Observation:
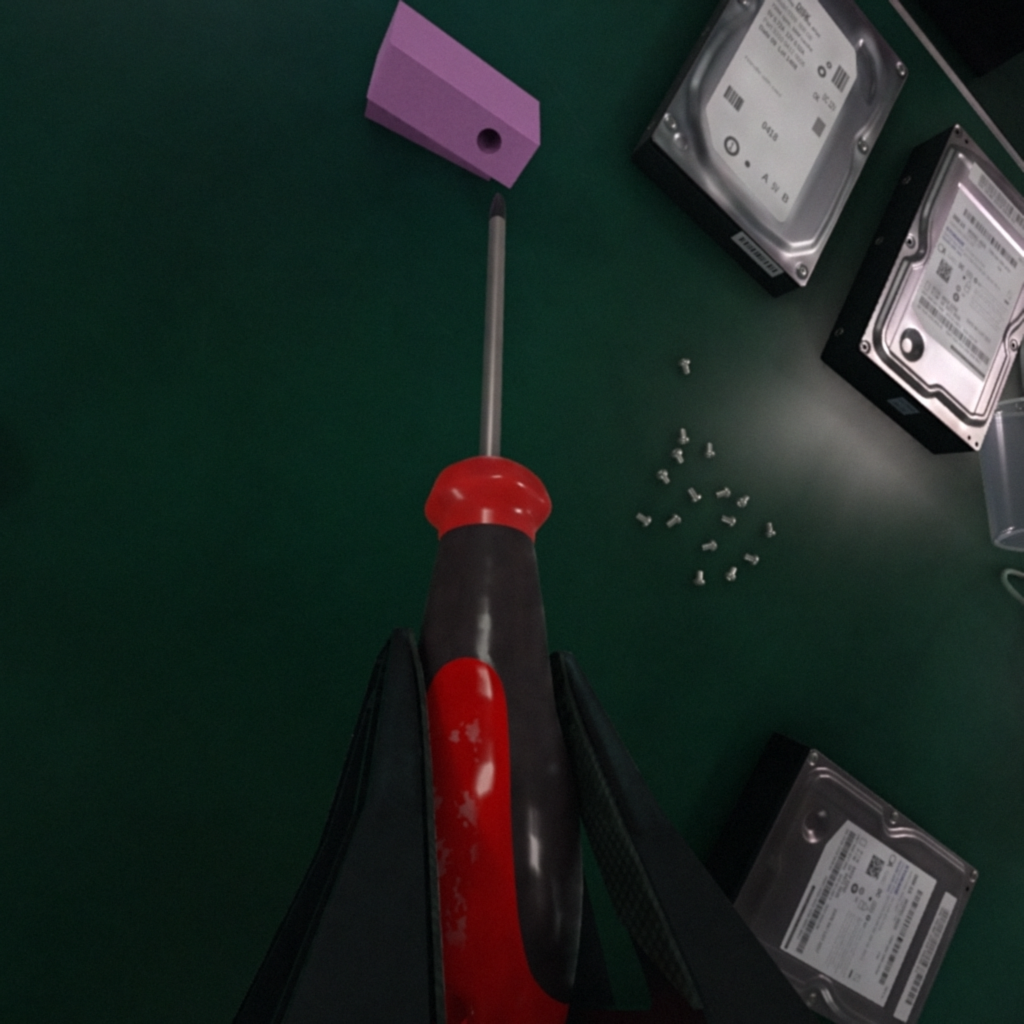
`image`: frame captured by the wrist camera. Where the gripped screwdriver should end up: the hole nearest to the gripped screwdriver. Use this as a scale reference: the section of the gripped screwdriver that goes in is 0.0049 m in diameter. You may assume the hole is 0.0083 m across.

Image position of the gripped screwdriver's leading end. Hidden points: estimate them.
[498, 194]

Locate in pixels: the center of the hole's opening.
[489, 141]

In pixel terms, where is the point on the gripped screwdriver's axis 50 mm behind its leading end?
[493, 308]

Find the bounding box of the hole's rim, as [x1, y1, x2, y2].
[476, 128, 501, 153]

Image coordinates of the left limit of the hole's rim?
[476, 140]

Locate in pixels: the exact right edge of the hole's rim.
[501, 142]

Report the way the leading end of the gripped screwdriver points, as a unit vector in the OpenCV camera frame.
[0.02, -0.87, 0.50]

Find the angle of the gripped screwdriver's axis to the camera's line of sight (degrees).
33°

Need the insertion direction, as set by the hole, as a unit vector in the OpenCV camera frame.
[0.01, -0.86, 0.51]

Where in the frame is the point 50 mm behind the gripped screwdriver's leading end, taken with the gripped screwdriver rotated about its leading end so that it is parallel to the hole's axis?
[493, 306]

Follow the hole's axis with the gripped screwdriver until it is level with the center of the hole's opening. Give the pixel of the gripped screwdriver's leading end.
[500, 142]

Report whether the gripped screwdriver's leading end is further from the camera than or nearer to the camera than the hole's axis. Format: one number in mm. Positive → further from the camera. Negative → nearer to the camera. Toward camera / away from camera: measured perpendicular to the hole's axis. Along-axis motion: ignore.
0.2

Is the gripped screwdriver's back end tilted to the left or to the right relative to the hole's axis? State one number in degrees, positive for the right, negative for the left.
0

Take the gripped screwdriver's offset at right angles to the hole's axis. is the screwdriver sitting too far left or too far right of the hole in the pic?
too far right

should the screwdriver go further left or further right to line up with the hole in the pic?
further left

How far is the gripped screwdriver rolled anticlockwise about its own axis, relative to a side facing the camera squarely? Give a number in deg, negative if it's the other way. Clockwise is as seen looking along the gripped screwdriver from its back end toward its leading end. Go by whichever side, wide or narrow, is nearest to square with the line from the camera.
-30

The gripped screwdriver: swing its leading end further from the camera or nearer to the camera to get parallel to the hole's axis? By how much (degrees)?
further, 1°
